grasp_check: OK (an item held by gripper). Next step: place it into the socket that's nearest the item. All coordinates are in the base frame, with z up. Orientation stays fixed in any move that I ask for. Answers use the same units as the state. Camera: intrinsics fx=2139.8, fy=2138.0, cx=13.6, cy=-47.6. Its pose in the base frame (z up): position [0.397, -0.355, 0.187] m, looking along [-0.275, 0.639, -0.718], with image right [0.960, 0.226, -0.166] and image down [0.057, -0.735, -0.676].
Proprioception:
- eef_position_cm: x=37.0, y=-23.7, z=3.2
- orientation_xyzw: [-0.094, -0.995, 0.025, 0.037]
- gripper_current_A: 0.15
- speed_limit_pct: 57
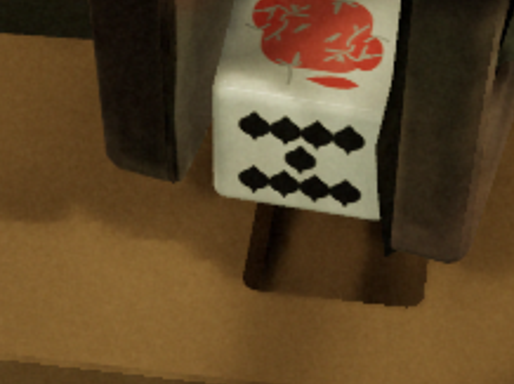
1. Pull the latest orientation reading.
[-0.094, -0.995, 0.025, 0.037]
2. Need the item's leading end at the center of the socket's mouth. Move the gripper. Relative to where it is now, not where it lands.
x=0.2, y=0.2, z=-1.5
